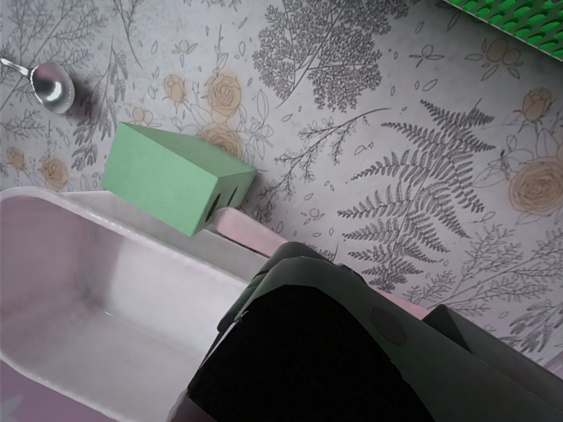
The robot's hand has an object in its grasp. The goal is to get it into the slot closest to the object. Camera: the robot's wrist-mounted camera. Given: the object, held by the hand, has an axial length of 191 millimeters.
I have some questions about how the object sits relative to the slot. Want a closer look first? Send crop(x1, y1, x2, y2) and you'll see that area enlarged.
crop(190, 170, 290, 270)
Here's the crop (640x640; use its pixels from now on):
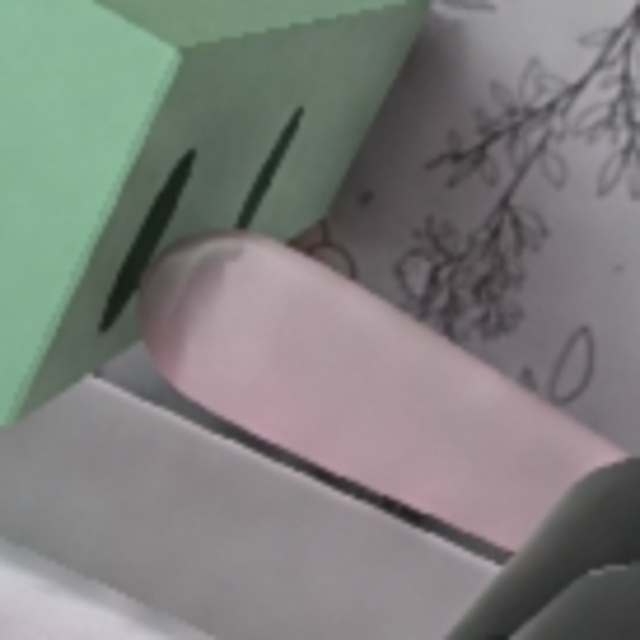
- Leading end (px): (143, 273)
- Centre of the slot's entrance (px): (146, 243)
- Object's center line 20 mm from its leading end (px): (360, 386)
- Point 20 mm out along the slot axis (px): (357, 363)
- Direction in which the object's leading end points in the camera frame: [-0.88, -0.47, -0.07]
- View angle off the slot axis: 75°
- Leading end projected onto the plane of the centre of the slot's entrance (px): (131, 267)
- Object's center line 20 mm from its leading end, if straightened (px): (354, 394)

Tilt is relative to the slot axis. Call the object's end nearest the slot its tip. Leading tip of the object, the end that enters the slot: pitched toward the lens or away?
Toward the lens

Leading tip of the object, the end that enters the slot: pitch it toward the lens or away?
Away

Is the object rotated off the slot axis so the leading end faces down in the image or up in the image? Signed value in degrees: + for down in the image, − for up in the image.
2

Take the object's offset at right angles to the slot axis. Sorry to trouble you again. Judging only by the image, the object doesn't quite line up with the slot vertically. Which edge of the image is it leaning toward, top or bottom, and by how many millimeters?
Bottom, 2 mm

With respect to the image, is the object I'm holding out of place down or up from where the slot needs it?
down
